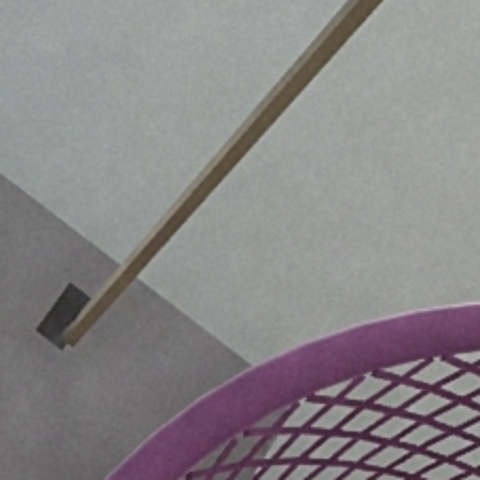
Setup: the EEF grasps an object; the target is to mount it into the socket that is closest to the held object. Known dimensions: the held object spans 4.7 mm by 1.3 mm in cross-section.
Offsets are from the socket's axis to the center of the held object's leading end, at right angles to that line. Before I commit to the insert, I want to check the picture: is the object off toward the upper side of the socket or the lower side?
It's off toward the lower side in the picture.
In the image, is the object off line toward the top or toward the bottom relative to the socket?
Toward the bottom
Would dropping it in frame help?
No
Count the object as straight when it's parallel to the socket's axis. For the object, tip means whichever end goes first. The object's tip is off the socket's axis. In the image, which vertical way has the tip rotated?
Down
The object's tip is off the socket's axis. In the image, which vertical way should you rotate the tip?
Up
